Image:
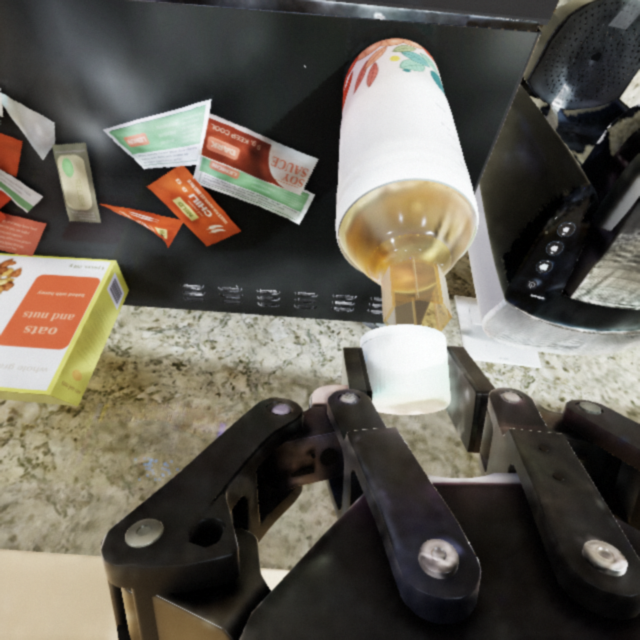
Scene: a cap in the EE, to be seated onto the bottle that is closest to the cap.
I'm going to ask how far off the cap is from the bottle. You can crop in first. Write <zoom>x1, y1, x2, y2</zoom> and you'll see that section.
<zoom>270, 230, 480, 440</zoom>
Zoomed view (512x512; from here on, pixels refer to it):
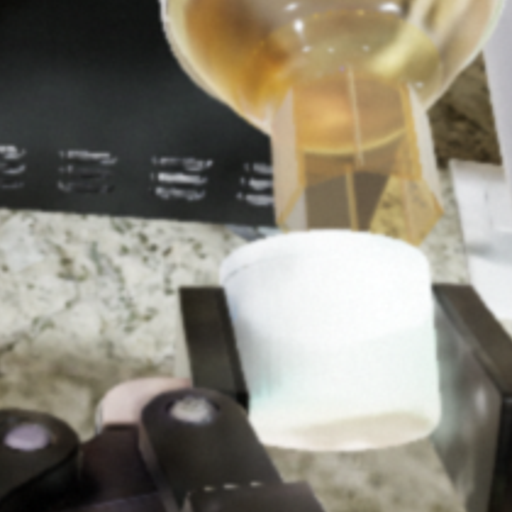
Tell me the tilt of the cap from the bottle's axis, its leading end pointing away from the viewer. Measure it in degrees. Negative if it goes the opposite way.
-13
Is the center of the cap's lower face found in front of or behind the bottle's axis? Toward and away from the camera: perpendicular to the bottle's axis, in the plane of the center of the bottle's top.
In front
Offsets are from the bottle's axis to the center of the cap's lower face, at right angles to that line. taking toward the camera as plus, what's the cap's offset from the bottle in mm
+4 mm
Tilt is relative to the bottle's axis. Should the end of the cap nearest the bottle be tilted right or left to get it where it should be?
left
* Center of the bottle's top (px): (358, 218)
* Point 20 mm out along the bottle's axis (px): (371, 322)
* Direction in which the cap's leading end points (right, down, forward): [0.05, -0.91, 0.42]
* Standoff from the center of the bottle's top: 12 mm
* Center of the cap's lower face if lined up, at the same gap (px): (366, 281)
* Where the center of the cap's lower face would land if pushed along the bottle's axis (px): (316, 207)
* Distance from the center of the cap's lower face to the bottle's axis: 8 mm
